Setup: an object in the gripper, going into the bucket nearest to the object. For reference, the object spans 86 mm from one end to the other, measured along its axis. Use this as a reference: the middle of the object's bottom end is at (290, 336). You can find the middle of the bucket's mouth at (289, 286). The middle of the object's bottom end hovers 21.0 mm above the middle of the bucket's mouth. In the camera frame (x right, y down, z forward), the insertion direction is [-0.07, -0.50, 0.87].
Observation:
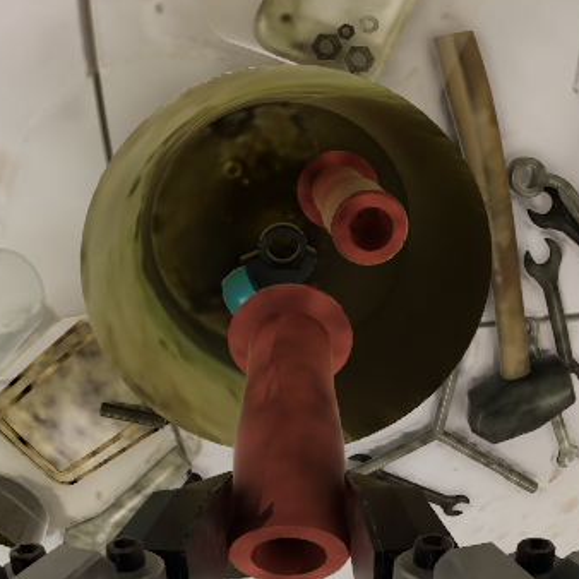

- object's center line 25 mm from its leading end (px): (289, 382)
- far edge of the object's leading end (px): (296, 383)
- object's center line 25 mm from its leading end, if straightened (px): (294, 373)
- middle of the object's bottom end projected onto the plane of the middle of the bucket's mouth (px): (287, 312)
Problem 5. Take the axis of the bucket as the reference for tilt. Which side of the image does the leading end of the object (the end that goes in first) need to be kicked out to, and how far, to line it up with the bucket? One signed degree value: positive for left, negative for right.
3.9°
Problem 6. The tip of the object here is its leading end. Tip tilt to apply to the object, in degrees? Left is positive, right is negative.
+3.9°
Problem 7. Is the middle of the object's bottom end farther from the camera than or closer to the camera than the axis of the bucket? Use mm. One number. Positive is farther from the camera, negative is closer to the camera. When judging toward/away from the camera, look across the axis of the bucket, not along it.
10.7
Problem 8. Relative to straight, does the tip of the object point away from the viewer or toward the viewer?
toward
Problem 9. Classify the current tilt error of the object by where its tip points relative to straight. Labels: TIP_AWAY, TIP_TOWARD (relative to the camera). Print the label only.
TIP_TOWARD
